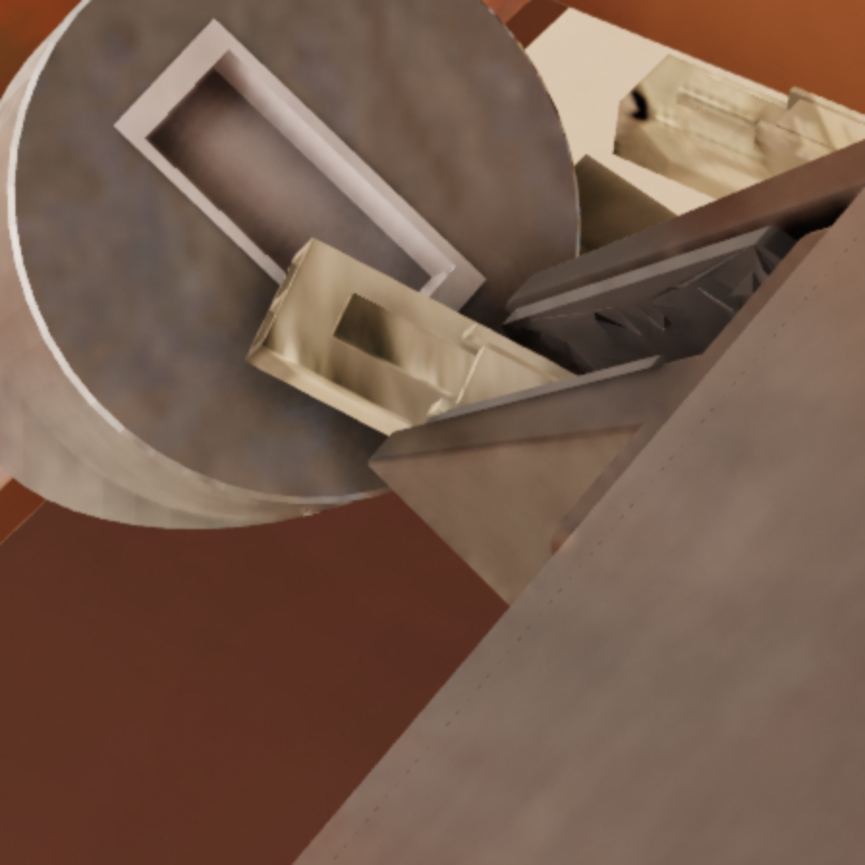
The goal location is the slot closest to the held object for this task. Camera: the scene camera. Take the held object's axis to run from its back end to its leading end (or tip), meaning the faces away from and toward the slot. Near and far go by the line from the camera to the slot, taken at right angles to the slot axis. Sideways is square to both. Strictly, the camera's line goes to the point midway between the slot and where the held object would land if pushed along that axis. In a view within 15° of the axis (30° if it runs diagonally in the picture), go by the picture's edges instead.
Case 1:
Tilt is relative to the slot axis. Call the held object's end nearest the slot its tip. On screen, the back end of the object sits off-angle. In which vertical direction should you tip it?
Down

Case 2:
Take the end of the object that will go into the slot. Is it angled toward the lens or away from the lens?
Away from the lens

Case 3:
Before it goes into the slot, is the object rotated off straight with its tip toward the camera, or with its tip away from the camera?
It's rotated with its tip away from the camera.

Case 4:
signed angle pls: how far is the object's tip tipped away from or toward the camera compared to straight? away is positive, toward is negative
+2°

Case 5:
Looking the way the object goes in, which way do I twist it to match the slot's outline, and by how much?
Clockwise, 16°

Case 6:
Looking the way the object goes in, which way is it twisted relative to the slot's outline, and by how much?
Counterclockwise, 16°

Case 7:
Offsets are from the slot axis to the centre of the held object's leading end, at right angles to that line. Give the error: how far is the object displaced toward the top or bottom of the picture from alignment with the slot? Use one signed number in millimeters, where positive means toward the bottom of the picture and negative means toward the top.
+19 mm

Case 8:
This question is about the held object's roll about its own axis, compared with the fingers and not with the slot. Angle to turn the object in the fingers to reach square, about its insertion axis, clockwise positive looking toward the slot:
+16°

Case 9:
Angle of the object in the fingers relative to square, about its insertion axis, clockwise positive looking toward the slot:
-16°

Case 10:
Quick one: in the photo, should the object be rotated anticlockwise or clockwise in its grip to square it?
It should be rotated clockwise in its grip.
